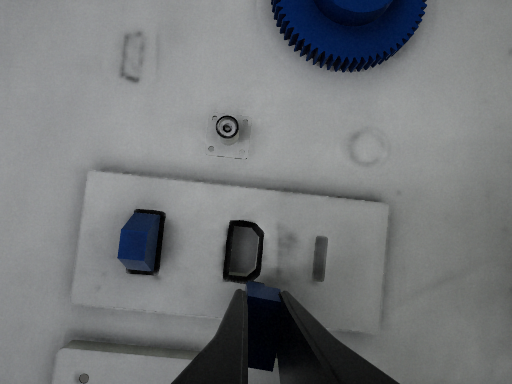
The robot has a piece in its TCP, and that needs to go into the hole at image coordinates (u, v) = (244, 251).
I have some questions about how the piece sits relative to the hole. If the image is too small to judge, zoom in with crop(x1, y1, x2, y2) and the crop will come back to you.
crop(160, 114, 430, 384)
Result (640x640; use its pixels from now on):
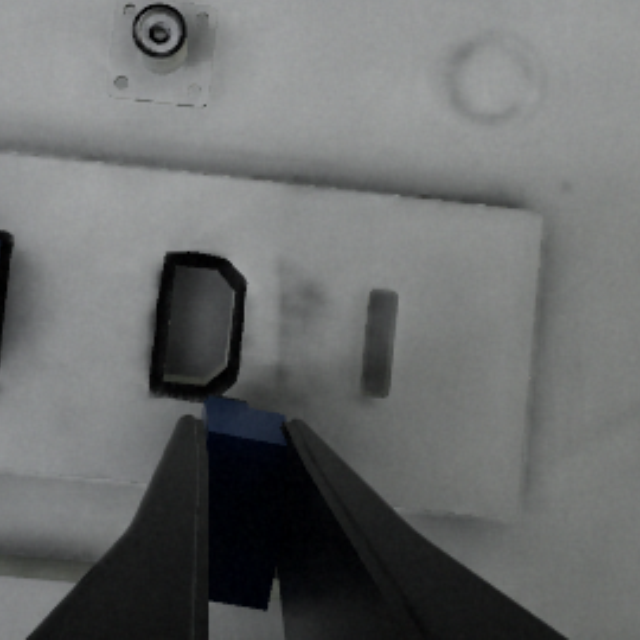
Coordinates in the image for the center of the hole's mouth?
[200, 326]
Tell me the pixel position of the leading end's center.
[225, 455]
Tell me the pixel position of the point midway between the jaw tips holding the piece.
[233, 437]
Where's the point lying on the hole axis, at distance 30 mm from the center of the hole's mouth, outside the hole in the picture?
[203, 351]
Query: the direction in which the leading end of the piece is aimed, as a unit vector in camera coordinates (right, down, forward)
[-0.07, -0.02, 1.00]
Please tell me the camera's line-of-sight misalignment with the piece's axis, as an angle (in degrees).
19
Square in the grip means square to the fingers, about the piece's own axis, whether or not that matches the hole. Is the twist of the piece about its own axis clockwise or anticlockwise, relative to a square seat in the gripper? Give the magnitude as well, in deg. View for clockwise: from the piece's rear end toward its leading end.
8° clockwise
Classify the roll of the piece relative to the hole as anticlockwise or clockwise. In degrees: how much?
5° clockwise
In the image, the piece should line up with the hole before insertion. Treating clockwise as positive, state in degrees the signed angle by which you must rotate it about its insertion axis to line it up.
-5°
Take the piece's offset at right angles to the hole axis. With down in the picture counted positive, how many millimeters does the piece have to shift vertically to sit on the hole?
-18.9 mm
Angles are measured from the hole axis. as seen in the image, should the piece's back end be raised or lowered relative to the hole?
it should be raised.
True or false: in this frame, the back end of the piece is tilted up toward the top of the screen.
False
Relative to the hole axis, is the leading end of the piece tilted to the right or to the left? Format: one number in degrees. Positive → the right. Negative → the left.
-1
